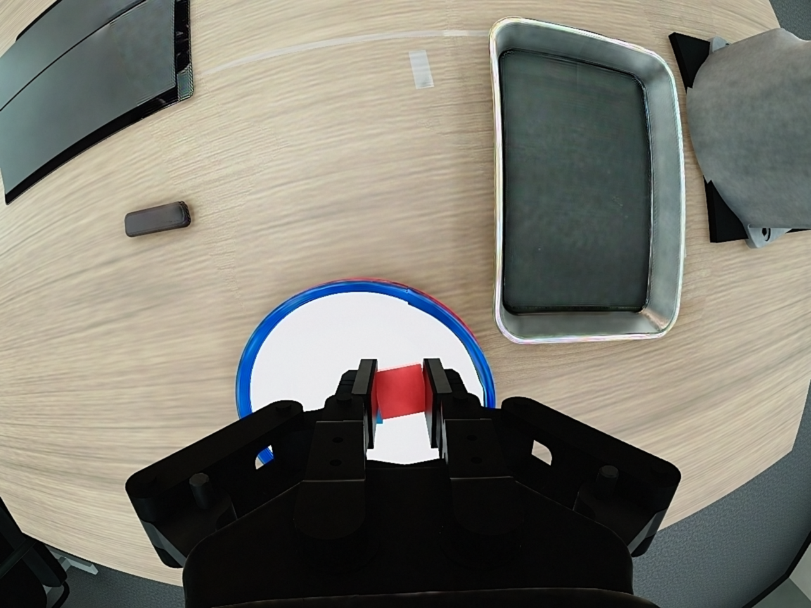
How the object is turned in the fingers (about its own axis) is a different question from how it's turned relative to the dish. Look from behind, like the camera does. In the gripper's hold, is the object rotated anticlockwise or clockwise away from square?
It's rotated anticlockwise by 10 degrees.
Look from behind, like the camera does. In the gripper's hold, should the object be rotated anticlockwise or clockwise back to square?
It should be rotated clockwise by 10 degrees.
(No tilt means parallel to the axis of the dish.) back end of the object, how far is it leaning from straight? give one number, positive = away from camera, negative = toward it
-17°
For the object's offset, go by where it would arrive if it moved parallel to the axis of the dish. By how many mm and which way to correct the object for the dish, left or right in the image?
17.4 mm left
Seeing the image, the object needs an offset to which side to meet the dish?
The left
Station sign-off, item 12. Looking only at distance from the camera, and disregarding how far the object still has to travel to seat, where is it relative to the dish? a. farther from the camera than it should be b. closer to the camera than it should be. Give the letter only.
b
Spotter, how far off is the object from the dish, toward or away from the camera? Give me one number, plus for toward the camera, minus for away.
+27.5 mm
